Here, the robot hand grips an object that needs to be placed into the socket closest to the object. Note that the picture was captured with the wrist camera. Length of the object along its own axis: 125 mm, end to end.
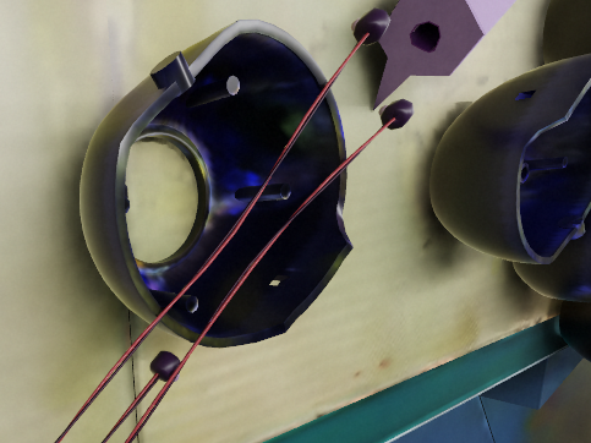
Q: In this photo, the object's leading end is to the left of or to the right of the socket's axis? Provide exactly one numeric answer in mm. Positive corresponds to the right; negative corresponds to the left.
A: 7

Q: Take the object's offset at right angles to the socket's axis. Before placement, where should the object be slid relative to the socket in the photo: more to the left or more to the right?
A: It should be slid more to the left.

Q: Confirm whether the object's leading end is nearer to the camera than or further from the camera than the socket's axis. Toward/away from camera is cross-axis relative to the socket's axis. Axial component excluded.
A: Nearer

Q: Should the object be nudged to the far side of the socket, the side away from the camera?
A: Yes
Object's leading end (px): (173, 358)
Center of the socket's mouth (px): (426, 36)
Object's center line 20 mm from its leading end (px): (115, 424)
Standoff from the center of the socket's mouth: 122 mm
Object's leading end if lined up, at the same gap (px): (145, 343)
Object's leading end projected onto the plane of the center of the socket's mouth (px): (462, 35)
